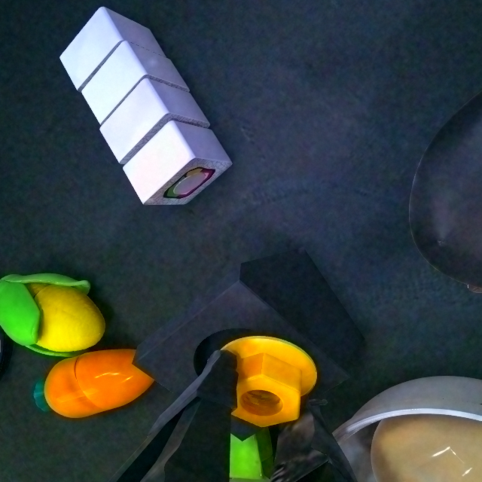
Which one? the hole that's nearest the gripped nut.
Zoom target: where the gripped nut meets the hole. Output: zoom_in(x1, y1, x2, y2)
zoom_in(120, 200, 370, 450)
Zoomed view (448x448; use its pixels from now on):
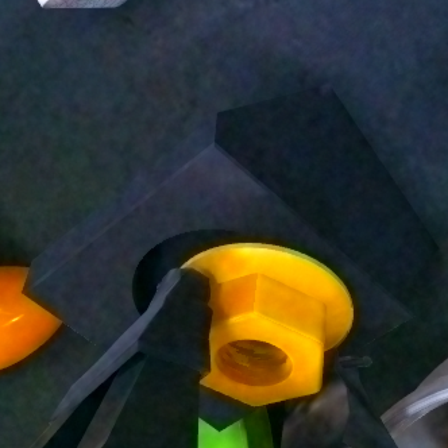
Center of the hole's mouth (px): x=216, y=294
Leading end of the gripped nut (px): x=260, y=305
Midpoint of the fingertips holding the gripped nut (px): x=247, y=320
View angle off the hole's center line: 45°
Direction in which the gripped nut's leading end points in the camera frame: [0.13, -0.59, 0.79]
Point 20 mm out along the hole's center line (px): x=210, y=369
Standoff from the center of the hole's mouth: 17.1 mm
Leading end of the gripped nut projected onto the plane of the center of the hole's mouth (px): x=260, y=243
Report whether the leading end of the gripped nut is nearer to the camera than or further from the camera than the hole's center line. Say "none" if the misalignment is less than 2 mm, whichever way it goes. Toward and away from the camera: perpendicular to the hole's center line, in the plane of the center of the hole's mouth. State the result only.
Nearer
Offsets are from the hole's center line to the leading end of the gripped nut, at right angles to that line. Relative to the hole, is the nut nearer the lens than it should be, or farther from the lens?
Nearer
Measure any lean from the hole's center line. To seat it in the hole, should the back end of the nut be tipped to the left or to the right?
right
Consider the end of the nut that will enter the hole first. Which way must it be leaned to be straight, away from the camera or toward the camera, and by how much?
Away from the camera, 6°
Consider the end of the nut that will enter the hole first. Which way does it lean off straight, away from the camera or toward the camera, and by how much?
Toward the camera, 6°
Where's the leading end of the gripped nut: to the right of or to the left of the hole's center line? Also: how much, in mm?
Right, 8.9 mm
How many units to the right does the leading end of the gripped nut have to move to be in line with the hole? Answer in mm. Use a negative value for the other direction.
-8.9
